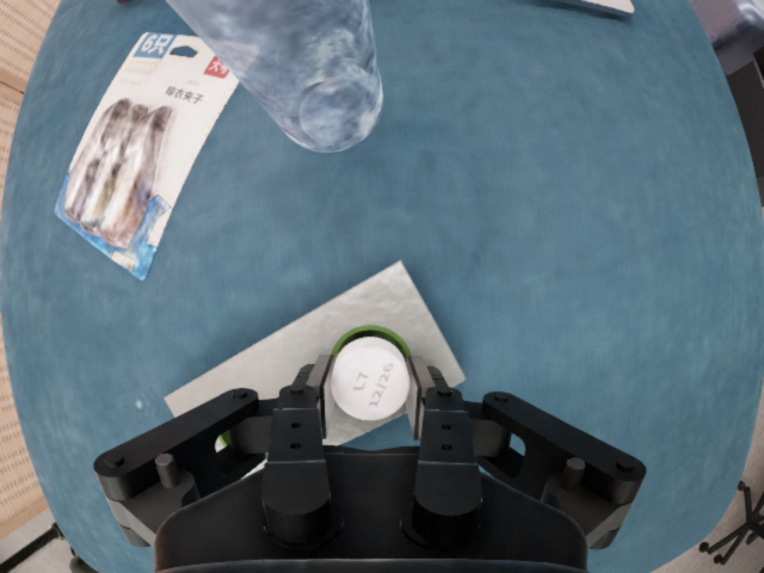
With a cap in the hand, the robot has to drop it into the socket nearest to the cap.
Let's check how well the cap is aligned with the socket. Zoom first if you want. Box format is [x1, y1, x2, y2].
[300, 310, 440, 450]
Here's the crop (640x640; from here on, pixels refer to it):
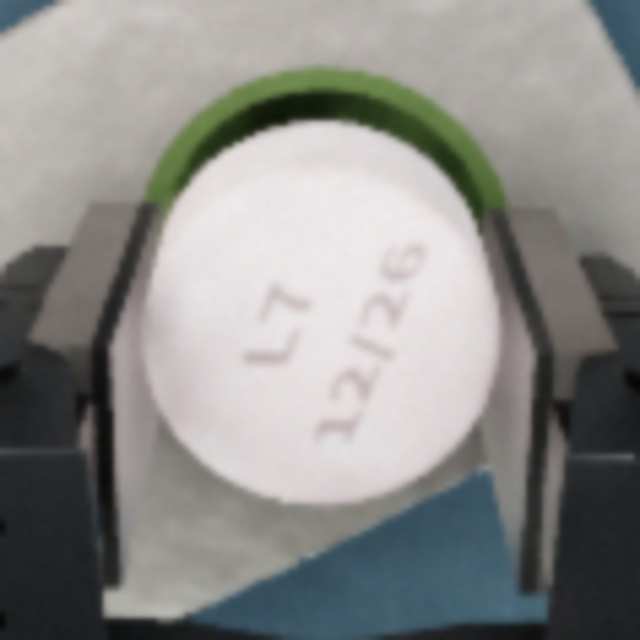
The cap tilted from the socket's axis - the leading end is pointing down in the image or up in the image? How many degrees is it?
2.8° up
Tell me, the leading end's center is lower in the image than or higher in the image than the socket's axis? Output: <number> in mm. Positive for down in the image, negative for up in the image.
0
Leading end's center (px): (320, 282)
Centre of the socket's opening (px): (324, 257)
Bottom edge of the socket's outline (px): (325, 417)
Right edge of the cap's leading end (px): (484, 279)
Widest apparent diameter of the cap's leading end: 329 px
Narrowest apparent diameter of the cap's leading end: 311 px
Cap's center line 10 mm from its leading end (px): (322, 315)
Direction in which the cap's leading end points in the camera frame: [-0.05, -0.06, 1.00]
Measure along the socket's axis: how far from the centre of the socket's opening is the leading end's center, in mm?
Hard to tell when looking along the axis: about 6 to 23 mm. A side view would settle it.
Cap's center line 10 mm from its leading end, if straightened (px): (314, 310)
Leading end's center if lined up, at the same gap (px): (319, 278)
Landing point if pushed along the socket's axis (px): (325, 261)
